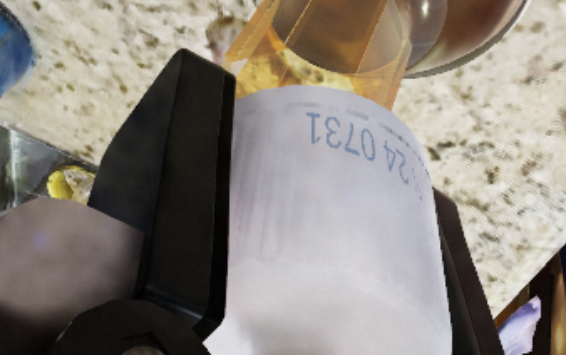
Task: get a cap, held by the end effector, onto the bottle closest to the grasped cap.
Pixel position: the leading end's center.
(306, 181)

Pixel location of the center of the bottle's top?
(292, 117)

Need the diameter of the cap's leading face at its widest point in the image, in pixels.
242 px

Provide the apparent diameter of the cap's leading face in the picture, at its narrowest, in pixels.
174 px

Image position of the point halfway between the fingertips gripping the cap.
(280, 167)

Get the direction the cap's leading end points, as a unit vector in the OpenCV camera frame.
[0.07, -0.60, 0.80]

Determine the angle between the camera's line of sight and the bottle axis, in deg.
43.6°

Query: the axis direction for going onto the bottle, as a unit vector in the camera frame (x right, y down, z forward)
[0.31, -0.58, 0.75]

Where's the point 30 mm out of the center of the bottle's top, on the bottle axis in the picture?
(202, 291)

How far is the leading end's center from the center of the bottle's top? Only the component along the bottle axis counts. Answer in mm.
10.9 mm

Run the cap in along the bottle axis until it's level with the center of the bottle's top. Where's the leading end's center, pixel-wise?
(330, 127)

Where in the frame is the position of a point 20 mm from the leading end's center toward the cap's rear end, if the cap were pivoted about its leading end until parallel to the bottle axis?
(248, 314)

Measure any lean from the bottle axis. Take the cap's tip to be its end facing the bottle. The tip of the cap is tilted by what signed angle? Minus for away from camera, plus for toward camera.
-4.9°

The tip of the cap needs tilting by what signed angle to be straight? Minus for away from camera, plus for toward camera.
+4.9°

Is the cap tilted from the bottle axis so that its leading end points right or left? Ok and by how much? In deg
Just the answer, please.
Left, 13.3°
